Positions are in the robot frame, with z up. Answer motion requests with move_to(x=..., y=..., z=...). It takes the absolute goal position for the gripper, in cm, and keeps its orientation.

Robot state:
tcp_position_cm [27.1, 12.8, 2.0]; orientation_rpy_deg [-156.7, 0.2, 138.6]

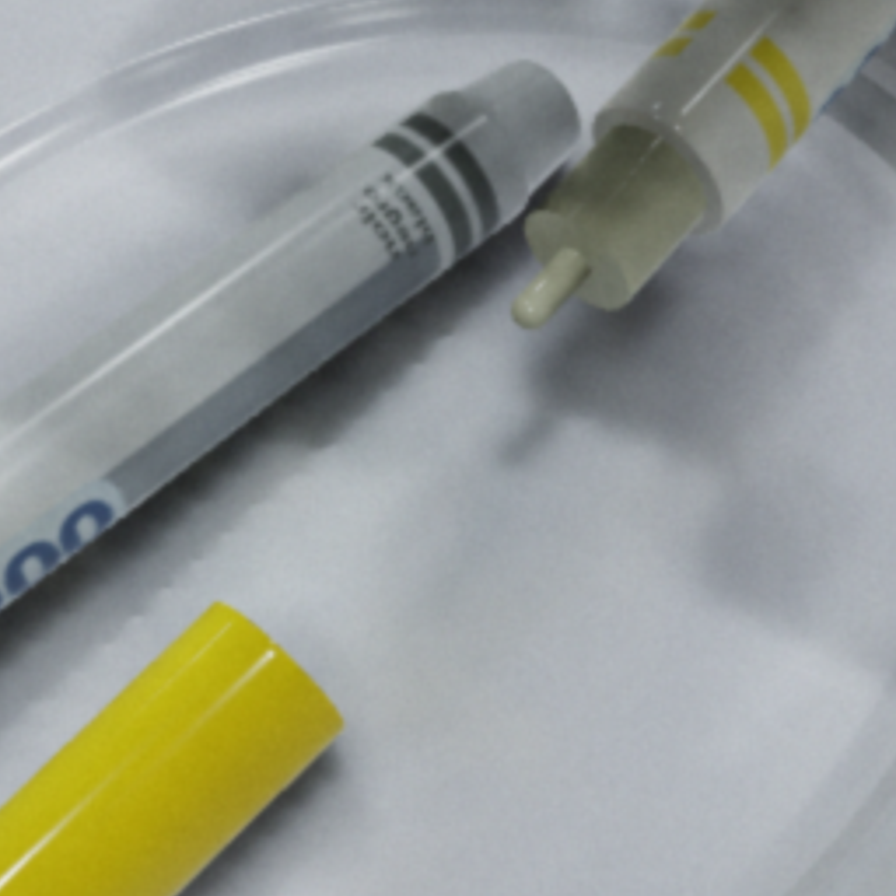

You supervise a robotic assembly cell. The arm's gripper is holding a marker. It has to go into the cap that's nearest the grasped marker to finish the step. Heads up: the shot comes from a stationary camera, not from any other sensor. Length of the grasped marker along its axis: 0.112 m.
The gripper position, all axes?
[27.1, 12.8, 2.0]

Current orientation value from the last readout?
[-156.7, 0.2, 138.6]

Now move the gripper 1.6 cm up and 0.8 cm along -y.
move_to(x=27.1, y=12.0, z=3.6)
